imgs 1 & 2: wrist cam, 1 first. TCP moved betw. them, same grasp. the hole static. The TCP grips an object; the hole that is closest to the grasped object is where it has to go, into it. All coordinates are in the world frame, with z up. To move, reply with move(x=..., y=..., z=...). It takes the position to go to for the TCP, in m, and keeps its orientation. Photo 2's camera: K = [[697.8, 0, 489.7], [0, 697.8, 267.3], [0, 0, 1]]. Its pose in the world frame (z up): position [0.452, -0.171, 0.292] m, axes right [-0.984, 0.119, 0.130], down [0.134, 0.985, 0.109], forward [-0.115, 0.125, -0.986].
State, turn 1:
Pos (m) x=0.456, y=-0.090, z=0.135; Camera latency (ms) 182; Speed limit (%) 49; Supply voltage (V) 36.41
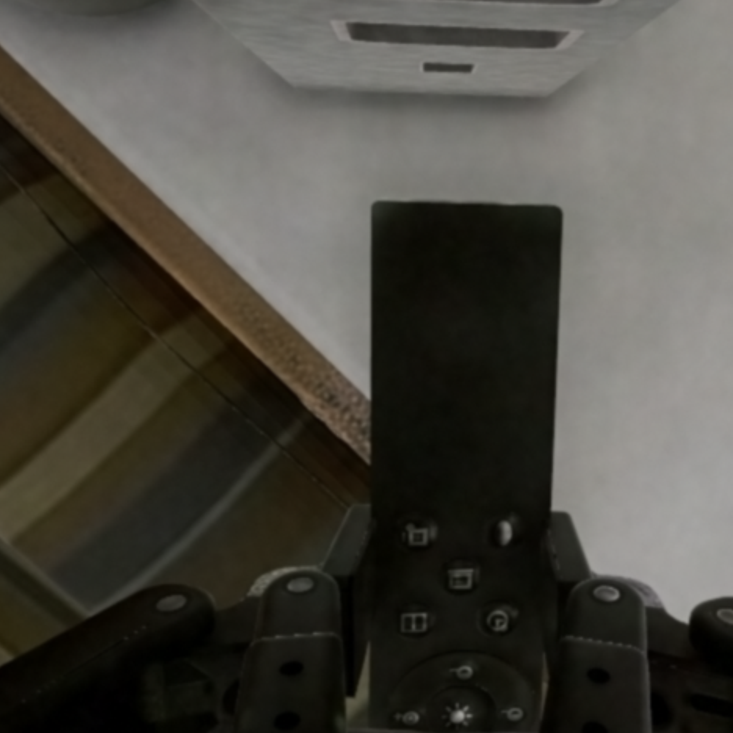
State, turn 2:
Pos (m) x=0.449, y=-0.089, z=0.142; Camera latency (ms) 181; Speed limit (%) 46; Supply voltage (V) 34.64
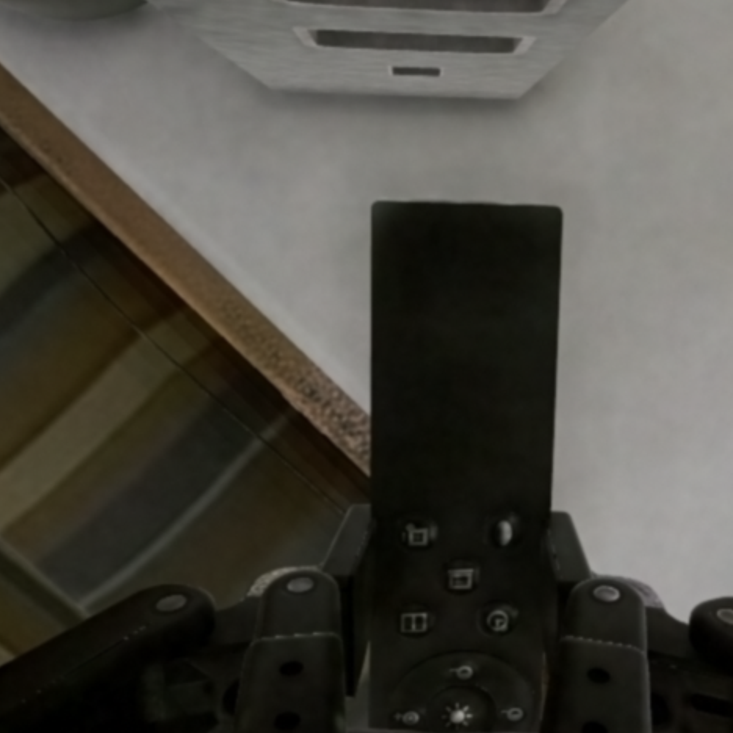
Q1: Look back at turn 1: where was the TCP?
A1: x=0.456, y=-0.090, z=0.135

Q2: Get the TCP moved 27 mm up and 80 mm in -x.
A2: move(x=0.369, y=-0.089, z=0.169)

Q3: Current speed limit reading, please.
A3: 46%
